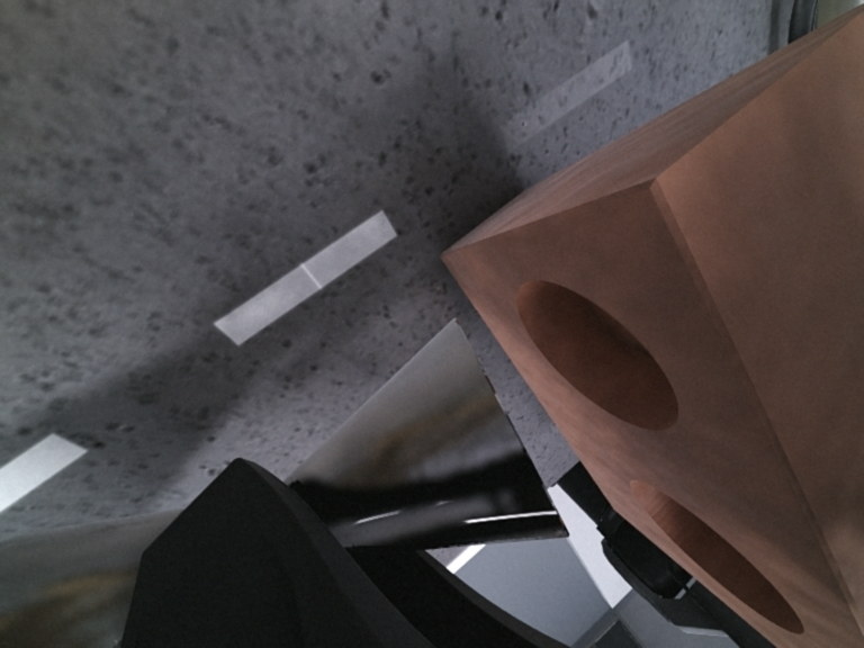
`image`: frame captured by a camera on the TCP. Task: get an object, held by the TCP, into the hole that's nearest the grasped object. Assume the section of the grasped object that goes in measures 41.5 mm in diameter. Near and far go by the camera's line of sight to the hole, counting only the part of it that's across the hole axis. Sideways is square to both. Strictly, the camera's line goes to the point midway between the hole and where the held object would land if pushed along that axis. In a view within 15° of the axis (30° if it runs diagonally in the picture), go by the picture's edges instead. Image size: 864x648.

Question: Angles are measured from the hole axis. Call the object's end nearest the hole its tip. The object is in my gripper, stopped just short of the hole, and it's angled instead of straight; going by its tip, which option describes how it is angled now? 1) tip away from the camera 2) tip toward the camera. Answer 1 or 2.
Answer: 2
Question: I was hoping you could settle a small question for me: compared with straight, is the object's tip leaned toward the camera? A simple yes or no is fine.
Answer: Yes
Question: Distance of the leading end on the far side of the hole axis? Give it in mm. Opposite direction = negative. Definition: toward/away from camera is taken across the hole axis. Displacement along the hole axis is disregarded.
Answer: -13.0
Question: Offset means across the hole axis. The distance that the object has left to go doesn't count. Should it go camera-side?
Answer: No.
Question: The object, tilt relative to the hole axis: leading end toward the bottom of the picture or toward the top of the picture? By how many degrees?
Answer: 14 degrees down
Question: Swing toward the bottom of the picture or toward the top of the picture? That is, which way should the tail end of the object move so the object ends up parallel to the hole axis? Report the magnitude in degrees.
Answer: 14 degrees down
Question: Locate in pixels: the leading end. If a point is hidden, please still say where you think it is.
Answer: (506, 414)
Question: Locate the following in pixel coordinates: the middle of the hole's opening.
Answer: (582, 354)
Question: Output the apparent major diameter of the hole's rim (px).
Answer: 206
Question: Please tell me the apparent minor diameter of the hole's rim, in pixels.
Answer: 78
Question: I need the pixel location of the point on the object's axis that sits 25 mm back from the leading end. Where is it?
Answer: (390, 471)
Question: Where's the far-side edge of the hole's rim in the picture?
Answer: (559, 373)
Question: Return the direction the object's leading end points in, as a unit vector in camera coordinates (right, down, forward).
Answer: [0.88, -0.46, -0.07]
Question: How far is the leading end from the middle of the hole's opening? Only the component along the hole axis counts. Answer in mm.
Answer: 24.4 mm
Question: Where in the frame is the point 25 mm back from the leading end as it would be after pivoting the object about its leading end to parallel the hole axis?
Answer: (402, 504)
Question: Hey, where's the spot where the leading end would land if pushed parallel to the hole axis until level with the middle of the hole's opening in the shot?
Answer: (598, 334)
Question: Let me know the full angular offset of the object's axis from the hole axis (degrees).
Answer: 15
